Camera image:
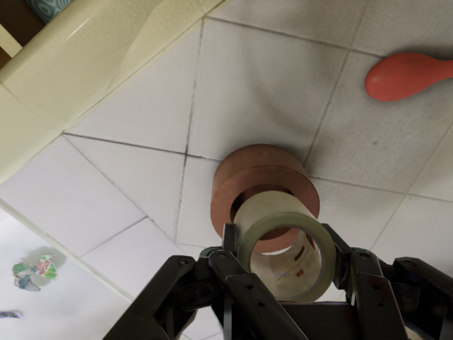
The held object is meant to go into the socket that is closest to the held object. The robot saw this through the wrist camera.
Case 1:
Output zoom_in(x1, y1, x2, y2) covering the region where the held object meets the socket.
zoom_in(180, 120, 400, 340)
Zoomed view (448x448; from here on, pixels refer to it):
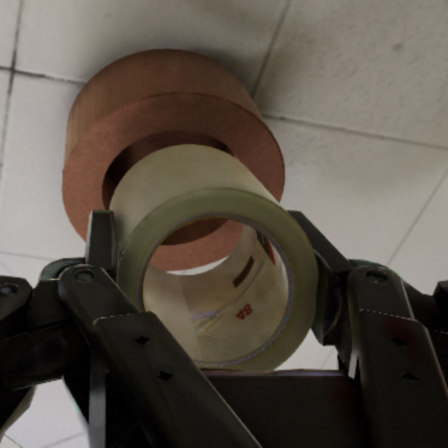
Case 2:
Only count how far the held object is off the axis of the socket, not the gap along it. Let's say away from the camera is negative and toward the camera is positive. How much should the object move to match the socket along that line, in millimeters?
-4.8 mm
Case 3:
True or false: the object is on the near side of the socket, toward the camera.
True
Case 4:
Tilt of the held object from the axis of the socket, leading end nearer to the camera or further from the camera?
further
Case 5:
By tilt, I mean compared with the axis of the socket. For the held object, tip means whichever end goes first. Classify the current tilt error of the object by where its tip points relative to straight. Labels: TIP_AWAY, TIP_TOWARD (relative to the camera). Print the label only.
TIP_AWAY
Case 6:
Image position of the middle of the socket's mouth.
(173, 191)
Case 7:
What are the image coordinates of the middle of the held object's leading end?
(187, 222)
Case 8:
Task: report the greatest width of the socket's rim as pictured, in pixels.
143
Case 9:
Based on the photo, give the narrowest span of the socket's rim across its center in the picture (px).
113
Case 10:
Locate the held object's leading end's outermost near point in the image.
(167, 146)
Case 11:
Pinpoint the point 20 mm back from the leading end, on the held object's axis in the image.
(197, 246)
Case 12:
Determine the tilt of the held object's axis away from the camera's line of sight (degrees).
23
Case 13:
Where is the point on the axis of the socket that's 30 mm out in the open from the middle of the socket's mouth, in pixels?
(185, 245)
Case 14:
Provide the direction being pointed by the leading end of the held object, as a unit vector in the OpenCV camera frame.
[0.02, -0.14, 0.99]
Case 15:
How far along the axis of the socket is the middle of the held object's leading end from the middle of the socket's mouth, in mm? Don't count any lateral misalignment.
24.2 mm
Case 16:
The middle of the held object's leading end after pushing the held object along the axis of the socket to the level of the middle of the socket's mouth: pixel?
(177, 180)
